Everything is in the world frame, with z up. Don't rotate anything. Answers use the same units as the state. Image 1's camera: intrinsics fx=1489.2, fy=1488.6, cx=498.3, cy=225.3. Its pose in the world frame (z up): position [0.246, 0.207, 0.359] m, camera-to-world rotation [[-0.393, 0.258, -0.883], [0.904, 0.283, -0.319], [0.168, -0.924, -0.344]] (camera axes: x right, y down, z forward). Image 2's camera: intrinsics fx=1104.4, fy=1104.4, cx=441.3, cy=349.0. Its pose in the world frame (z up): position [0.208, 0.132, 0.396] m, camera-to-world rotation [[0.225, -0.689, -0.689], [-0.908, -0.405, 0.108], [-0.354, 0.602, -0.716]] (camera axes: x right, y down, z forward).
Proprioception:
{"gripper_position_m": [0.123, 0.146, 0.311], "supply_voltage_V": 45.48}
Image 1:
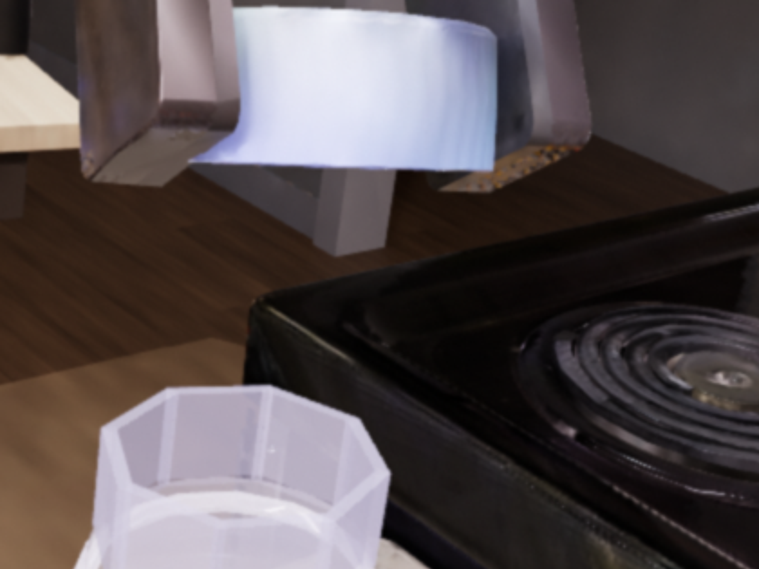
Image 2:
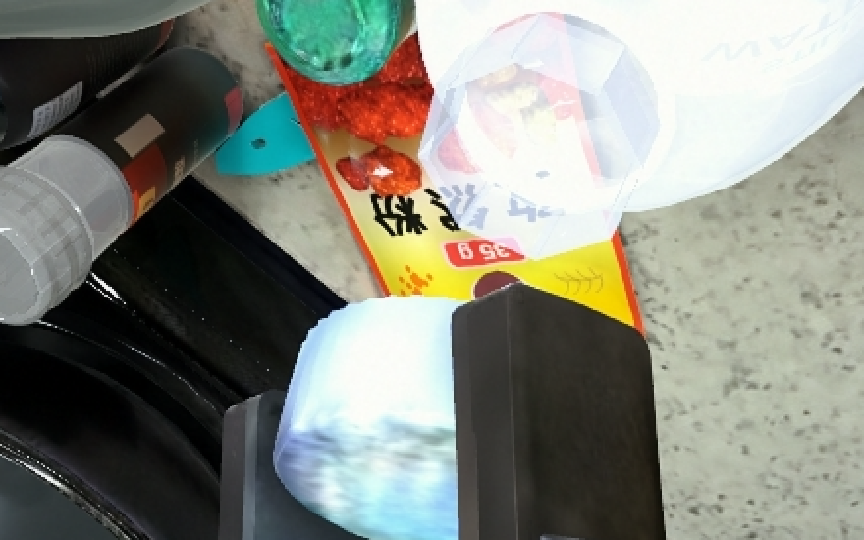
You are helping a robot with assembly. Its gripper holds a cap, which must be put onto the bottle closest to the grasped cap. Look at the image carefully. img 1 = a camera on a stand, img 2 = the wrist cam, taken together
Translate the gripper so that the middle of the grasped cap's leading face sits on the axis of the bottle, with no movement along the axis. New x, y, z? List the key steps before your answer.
Now at [0.123, 0.146, 0.311]
Move by [0.014, 0.003, 0.000]
x: 0.123 + 0.014 = 0.137
y: 0.146 + 0.003 = 0.149
z: 0.311 + 0.000 = 0.311
Answer: [0.137, 0.149, 0.311]
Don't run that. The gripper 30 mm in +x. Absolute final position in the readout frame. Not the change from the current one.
[0.153, 0.146, 0.311]
